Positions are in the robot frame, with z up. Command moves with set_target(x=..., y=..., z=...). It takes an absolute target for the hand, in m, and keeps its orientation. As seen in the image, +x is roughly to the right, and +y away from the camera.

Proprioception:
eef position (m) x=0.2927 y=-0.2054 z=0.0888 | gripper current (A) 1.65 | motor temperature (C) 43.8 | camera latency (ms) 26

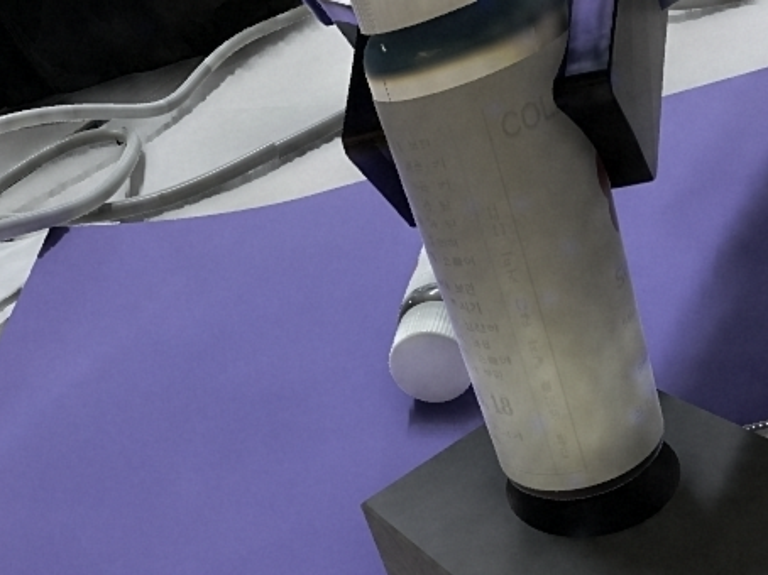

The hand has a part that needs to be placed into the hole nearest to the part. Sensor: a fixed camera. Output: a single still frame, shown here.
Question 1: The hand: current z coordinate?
0.0888

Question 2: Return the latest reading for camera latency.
26 ms

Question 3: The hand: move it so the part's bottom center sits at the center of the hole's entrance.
set_target(x=0.2931, y=-0.2050, z=0.0839)
